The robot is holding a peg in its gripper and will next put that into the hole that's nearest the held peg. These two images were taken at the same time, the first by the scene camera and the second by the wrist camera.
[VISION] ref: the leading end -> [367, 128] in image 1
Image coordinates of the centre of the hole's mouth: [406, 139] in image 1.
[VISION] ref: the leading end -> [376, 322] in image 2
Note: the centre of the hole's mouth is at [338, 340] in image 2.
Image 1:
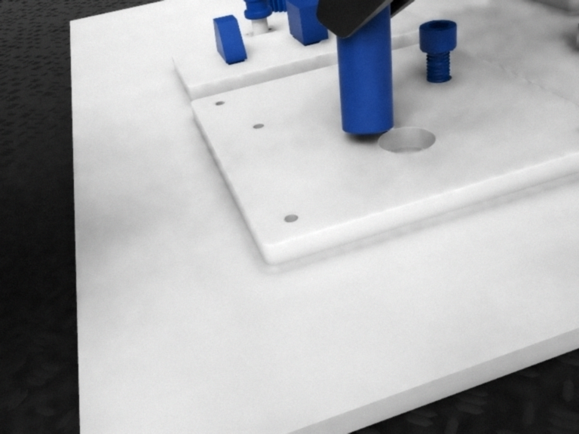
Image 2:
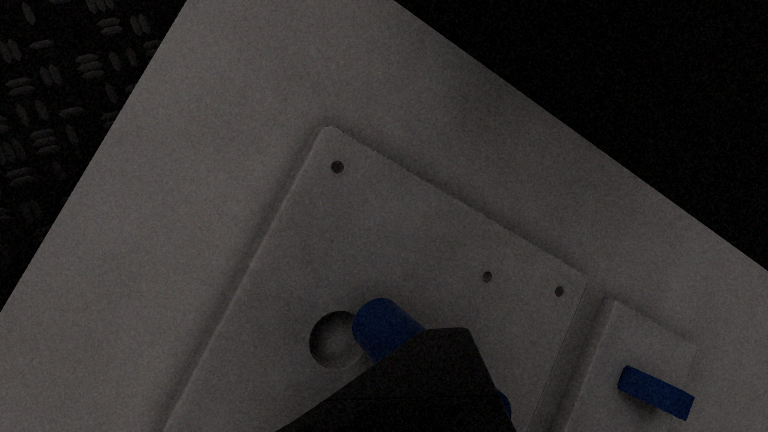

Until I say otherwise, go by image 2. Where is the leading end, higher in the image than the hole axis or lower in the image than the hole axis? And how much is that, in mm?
higher, 5.2 mm

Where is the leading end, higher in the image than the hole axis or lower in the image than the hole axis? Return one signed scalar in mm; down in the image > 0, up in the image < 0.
-5.2

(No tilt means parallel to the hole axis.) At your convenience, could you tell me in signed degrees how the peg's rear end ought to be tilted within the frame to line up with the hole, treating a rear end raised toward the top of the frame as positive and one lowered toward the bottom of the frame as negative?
+11°

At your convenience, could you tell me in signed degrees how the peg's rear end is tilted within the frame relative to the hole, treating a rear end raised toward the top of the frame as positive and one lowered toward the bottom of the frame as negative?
-11°

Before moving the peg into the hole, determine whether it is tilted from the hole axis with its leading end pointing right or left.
left

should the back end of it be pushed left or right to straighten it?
left
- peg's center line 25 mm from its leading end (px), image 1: [363, 45]
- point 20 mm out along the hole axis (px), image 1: [404, 77]
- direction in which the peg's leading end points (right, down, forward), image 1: [0.09, 0.93, 0.35]
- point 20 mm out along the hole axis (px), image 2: [356, 363]
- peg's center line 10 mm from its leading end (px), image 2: [391, 338]
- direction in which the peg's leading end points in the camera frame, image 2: [-0.43, -0.20, 0.88]
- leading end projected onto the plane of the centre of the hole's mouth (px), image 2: [373, 319]
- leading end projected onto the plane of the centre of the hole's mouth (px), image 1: [368, 138]

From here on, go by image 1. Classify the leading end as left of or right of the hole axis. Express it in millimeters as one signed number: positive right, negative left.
-11.5

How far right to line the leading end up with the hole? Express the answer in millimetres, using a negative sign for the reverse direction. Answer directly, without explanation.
11.5
